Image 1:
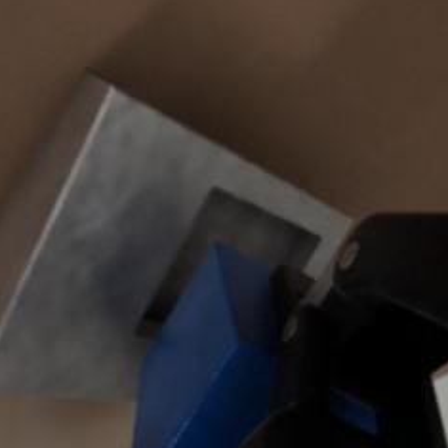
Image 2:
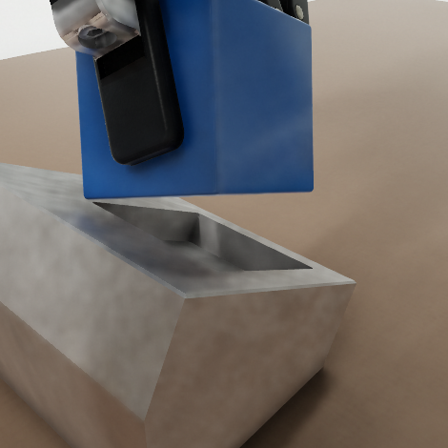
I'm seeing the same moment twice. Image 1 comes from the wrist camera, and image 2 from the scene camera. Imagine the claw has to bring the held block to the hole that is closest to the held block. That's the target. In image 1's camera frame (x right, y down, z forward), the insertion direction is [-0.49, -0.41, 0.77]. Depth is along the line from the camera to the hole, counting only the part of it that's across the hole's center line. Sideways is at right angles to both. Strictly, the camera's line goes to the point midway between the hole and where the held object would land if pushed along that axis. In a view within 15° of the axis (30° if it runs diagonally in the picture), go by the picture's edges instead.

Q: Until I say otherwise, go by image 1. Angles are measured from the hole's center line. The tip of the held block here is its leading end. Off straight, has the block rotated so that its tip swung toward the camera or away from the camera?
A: Away from the camera
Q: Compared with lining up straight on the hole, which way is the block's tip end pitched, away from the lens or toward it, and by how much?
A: Away from the lens, 17°
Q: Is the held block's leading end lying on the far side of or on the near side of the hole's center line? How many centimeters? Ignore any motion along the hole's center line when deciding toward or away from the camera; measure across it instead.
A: 0.63 cm to the far side
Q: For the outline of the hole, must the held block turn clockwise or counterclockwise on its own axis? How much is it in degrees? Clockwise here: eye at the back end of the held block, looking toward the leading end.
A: 1° clockwise
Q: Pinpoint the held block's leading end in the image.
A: (243, 332)
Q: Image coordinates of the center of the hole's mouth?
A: (235, 282)
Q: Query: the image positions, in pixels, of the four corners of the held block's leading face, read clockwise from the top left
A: (214, 238), (345, 301), (266, 410), (139, 364)
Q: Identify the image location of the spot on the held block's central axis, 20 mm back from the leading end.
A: (254, 374)
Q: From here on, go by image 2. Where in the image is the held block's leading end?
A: (201, 196)
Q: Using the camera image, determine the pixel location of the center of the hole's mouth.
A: (206, 236)
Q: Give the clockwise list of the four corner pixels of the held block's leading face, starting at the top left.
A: (81, 200), (218, 195), (315, 192), (190, 196)
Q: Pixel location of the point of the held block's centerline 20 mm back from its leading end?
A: (199, 127)
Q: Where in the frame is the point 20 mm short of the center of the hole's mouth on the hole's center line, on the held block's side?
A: (226, 176)
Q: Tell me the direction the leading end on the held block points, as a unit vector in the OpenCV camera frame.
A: [0.03, 0.99, 0.10]
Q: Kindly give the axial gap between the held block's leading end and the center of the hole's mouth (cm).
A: 1.31
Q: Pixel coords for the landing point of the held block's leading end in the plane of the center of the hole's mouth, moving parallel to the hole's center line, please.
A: (188, 237)
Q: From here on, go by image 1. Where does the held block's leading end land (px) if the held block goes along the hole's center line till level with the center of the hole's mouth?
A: (224, 310)
